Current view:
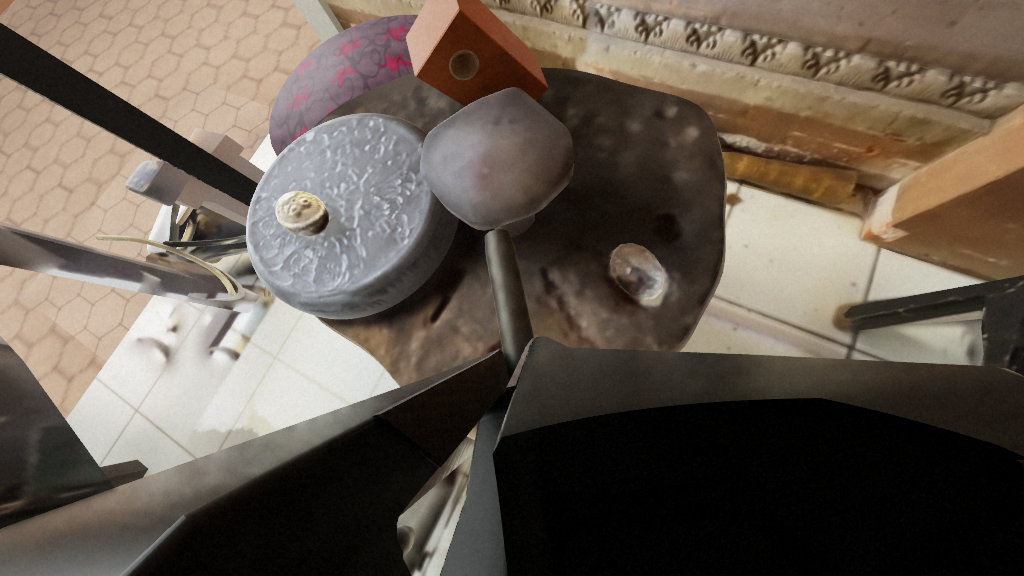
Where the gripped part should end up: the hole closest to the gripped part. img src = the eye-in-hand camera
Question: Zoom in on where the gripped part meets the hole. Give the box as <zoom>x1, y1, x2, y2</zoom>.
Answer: <zoom>280, 0, 680, 400</zoom>
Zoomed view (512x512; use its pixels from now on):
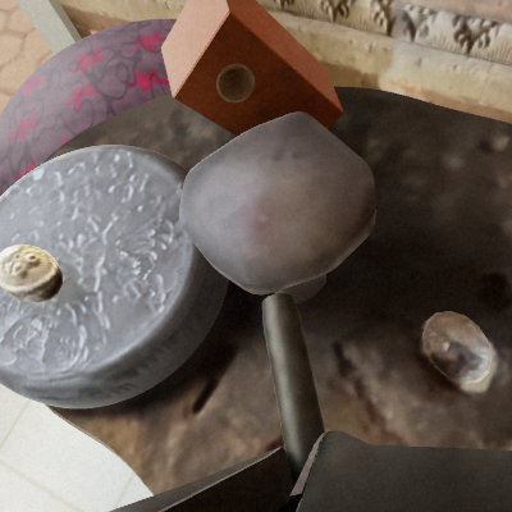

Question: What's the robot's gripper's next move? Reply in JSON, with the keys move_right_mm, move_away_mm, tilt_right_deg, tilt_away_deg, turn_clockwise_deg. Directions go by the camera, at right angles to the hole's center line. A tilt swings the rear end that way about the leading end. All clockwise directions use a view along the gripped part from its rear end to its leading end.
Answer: {"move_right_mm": 6.2, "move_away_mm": 0.2, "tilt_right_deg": 4, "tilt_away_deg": 3, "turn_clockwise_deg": 0}

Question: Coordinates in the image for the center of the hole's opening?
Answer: (235, 84)

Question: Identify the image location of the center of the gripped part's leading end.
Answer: (277, 301)

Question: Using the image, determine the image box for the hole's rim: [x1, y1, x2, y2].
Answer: [219, 66, 252, 100]

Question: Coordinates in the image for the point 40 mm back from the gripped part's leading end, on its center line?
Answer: (308, 455)

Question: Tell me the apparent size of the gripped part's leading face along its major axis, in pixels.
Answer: 34 px

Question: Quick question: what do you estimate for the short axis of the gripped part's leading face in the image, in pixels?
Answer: 17 px

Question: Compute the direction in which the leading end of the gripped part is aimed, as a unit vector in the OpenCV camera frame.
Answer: [-0.19, -0.92, 0.34]

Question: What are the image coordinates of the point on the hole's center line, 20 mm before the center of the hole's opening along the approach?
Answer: (250, 131)

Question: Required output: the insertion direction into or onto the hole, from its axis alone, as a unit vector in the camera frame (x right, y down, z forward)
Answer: [-0.26, -0.92, 0.29]

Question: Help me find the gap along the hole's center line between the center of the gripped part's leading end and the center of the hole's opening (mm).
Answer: 77 mm

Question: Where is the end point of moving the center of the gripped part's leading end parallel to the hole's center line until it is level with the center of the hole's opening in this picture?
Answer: (216, 89)
